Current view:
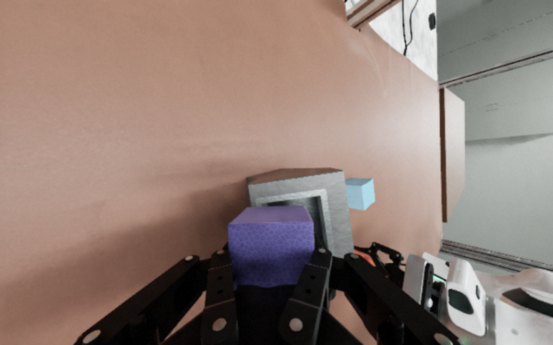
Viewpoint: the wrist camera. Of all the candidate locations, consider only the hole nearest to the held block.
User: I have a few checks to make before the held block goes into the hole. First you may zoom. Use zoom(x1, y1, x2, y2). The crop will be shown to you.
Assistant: zoom(180, 160, 340, 320)
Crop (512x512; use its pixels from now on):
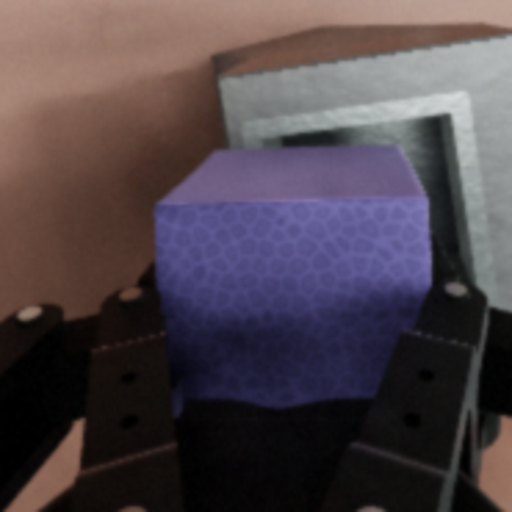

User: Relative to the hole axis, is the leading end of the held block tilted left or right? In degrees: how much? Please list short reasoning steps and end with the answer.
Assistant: Leading end at (309, 240)
50 mm back along its center line: (298, 318)
If it were straight, that would be at (288, 336)
The difference has a component of 8.5 px right
At about 4.3 px/mm, that's 8.5 / 4.3 = 2.0 mm
Its back end leans asin(2.0 / 50) = 2° that way, so its leading end points left
So: 2° left

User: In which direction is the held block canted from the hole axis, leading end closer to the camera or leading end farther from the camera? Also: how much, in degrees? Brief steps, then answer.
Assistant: If it were straight, the held block would be seen about 25° from end-on
It's seen about 20° from end-on
Its back end leans 25 - 20 = 5° closer to the camera, so its leading end points farther from the camera
So: 5° farther

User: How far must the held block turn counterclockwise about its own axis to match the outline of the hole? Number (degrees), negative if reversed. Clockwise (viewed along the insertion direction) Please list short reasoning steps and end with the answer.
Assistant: Across its leading end, its midline runs from (217, 243) to (402, 238)
Matched to the hole, that would run from (218, 253) to (401, 228)
So it's rolled about 6° clockwise
So: 6

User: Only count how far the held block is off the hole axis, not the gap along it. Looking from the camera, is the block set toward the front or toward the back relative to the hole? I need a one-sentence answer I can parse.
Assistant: It is set toward the back.

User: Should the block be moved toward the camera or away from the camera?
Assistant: toward the camera

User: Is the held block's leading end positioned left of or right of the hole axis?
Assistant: left

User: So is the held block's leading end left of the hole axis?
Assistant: yes

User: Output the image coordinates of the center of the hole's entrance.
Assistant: (369, 219)

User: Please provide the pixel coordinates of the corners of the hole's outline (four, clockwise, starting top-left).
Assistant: (261, 138), (451, 112), (479, 302), (291, 320)

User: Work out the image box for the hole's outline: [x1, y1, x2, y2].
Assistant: [261, 112, 479, 320]

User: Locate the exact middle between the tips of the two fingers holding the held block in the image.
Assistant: (305, 241)

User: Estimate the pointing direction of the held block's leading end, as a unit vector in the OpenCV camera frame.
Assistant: [0.05, 0.02, 1.00]

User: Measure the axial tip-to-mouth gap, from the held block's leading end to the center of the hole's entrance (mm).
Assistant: 4.4

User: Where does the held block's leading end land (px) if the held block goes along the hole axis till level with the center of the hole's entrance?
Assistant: (310, 234)
